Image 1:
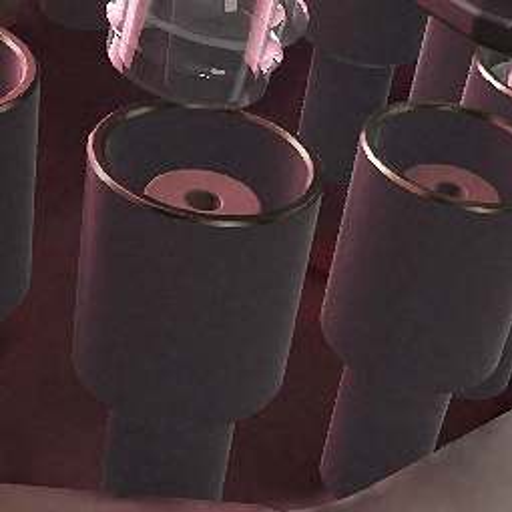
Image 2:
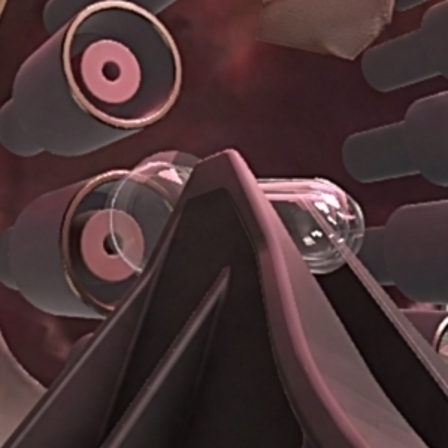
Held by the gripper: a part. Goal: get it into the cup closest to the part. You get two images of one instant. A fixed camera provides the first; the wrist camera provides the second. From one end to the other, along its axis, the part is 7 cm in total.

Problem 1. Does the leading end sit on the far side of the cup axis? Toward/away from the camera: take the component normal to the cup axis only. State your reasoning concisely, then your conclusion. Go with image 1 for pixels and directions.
Image 1: leading end at (188, 64), cup at (210, 155)
Image 2: leading end at (149, 218), cup at (127, 242)
Let g be the gap along the axis, d the offset away from image 1's camera, and s the offset to the right in image 1
s ≈ -5.3 mm
In image 1 it looks 13.7 mm out along the axis: 0.86 g + 0.52 d + 0.01 s = 13.7
In image 2 it looks 6.1 mm out along the axis: 0.45 g + 0.88 d + 0.11 s = 6.1
Solving: g = 16.5 mm, d = -0.8 mm
Answer: No
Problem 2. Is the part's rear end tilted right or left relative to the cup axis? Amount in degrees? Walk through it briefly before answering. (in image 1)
Leading end at (188, 64)
10 mm back along its center line: (202, 8)
If it were straight, that would be at (196, 6)
The difference has a component of 6.8 px right
At about 6.76 px/mm, that's 6.8 / 6.76 = 1.0 mm
Its rear end leans asin(1.0 / 10) = 6° that way, so its leading end points left
Answer: Right, 6°
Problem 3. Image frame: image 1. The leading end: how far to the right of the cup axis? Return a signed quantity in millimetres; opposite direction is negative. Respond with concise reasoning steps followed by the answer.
Leading end at (188, 64), cup at (210, 155)
Gap along the axis ≈ 16.6 mm
Pushed straight in, it lands at (177, 153)
Its miss has a component of 32.7 px left
Scale that way ≈ 6.2 px/mm
Offset = 32.7 / 6.2 = 5.3 mm
Answer: -5.3
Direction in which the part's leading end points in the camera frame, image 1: [-0.36, 0.74, 0.57]
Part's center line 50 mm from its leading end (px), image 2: (276, 223)
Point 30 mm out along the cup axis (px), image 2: (185, 235)
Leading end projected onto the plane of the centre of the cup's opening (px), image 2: (120, 224)
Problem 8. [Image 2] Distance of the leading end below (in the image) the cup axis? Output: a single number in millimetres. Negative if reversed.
-5.2
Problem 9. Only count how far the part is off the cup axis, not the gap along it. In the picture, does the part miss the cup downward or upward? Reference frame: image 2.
It misses upward in the picture.
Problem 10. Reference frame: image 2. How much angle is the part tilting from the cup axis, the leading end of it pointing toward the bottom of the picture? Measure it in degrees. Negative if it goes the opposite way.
-6
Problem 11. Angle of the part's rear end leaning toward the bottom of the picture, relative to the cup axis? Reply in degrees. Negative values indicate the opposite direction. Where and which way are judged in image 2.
+6
